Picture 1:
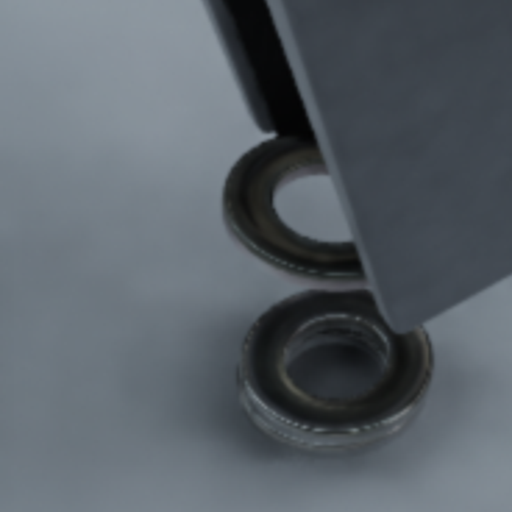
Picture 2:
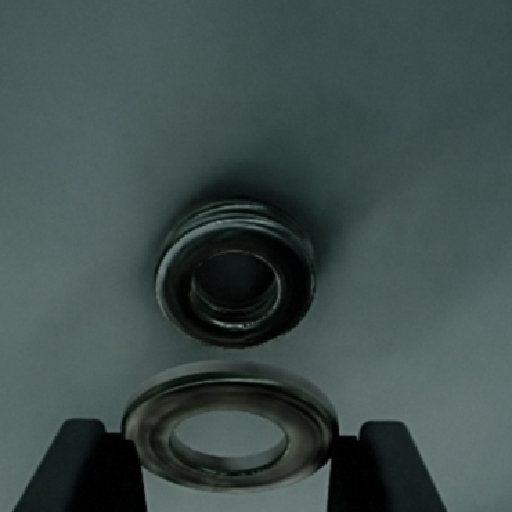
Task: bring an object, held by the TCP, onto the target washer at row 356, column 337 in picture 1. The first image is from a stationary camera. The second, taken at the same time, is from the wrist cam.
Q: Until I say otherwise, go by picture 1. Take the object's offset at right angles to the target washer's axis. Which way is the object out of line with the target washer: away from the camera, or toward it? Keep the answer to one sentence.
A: It is out of line toward the camera.
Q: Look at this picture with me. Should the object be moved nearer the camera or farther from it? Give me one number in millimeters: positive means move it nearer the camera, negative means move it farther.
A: -0.8 mm
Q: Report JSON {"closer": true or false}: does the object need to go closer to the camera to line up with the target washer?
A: {"closer": false}
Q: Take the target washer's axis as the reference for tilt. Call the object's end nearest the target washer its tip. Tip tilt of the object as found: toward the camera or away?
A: As found, the tip is tilted 2° toward the camera.
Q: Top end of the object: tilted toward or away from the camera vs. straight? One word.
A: away
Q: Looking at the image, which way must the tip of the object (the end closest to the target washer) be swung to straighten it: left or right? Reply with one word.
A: right
